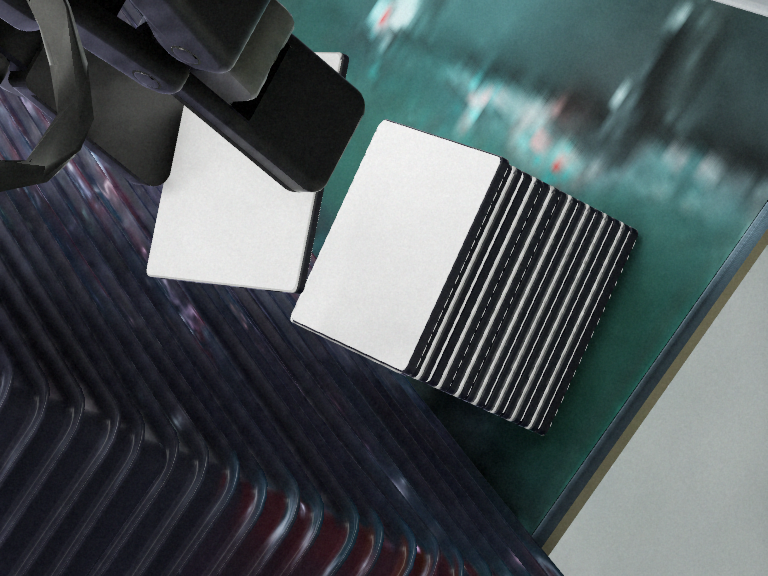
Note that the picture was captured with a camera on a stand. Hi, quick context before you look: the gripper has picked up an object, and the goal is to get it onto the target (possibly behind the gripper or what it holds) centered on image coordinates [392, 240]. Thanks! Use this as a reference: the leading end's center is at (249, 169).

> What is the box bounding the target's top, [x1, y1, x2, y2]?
[288, 116, 504, 374]
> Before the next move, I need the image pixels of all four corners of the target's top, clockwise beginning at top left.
(382, 116), (504, 155), (403, 374), (288, 320)
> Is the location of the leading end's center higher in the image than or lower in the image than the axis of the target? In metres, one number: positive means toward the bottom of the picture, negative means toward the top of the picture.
0.000
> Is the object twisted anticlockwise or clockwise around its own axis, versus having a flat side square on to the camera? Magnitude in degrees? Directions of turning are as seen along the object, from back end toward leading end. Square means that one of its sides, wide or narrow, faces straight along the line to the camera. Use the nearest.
anticlockwise, 7 deg
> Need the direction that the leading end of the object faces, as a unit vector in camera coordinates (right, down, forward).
[0.75, 0.19, 0.64]
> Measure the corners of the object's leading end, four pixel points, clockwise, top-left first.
(198, 52), (351, 54), (304, 295), (153, 277)
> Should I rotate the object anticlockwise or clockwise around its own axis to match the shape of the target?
clockwise
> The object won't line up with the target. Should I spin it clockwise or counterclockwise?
Spin it 10° clockwise.
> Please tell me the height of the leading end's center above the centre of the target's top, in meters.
0.036 m
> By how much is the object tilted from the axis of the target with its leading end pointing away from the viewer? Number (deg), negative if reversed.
+9
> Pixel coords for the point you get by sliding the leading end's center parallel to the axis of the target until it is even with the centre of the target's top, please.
(393, 239)
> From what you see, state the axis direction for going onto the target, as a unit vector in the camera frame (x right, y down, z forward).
[0.77, 0.36, 0.52]
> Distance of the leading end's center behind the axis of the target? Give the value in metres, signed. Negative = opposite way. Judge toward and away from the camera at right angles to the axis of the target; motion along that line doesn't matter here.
0.000
